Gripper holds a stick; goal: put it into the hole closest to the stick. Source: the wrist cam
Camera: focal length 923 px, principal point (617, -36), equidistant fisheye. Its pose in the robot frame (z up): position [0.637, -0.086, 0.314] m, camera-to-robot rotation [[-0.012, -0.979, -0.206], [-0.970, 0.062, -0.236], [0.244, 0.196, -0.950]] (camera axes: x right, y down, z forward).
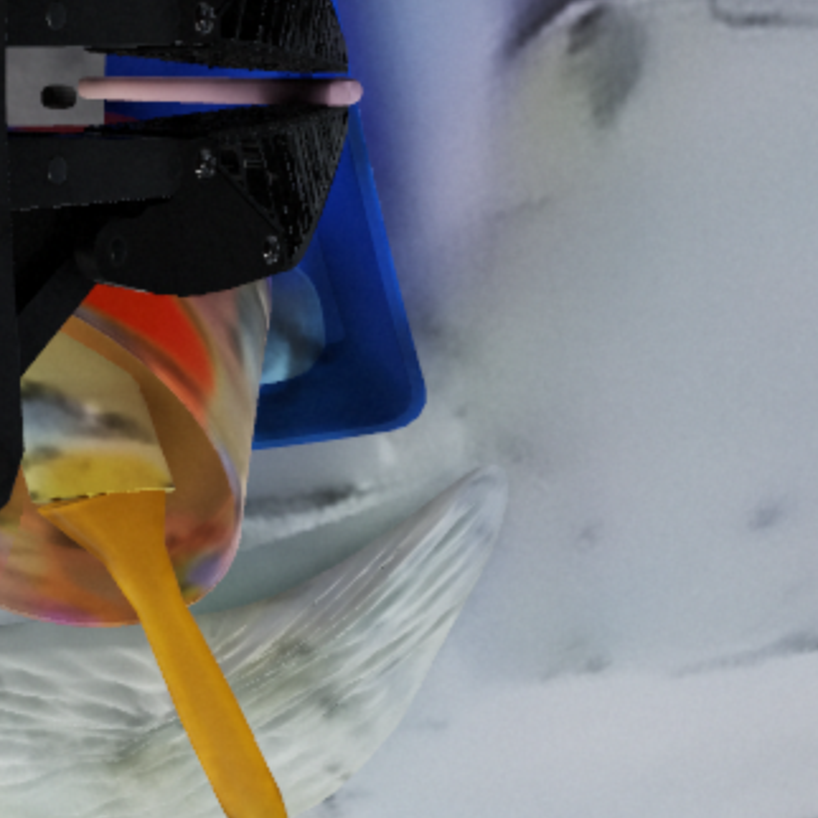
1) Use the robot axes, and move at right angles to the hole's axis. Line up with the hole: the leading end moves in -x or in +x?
-x

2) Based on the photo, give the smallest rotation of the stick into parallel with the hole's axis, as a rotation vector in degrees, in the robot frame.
[2, -1, -2]

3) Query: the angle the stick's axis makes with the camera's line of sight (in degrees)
37°

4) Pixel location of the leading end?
(91, 87)

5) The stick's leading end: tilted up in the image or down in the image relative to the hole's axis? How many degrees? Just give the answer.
Down, 2°

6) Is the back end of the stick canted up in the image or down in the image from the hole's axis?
Up

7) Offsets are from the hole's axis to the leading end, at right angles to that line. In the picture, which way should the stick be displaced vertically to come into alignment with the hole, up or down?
Down

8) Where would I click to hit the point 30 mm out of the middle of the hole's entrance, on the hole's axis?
(130, 103)

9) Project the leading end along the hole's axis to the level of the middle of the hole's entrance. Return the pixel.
(58, 84)

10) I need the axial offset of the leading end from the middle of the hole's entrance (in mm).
14.6 mm

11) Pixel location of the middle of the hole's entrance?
(58, 97)

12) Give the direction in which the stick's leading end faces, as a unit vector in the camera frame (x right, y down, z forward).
[-0.94, 0.07, 0.34]

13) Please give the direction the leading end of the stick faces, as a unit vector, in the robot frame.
[-0.13, 0.83, -0.54]

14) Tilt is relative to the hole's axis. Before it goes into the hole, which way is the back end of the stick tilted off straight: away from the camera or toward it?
The back end is tilted 3° toward the camera.

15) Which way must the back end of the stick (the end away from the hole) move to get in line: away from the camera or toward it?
Away from the camera
